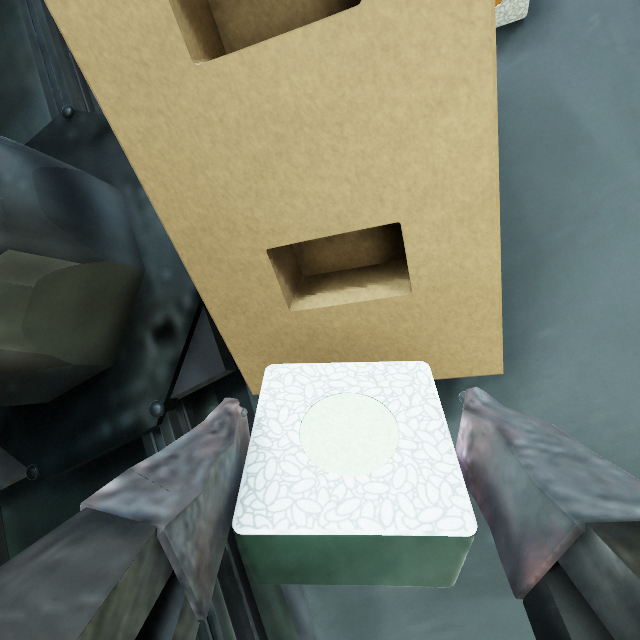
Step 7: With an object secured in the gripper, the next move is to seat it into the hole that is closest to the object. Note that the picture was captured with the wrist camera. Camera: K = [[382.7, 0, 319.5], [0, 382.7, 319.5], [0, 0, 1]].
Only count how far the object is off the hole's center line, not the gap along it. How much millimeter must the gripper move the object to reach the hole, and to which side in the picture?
7.6 mm to the left

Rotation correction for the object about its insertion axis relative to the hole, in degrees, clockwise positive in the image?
-13.0

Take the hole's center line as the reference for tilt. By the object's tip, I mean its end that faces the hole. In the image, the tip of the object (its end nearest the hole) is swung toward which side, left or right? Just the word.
left

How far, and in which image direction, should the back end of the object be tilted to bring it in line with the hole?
7.3° to the left

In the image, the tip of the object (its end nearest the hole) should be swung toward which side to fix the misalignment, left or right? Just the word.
right

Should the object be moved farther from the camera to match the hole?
No
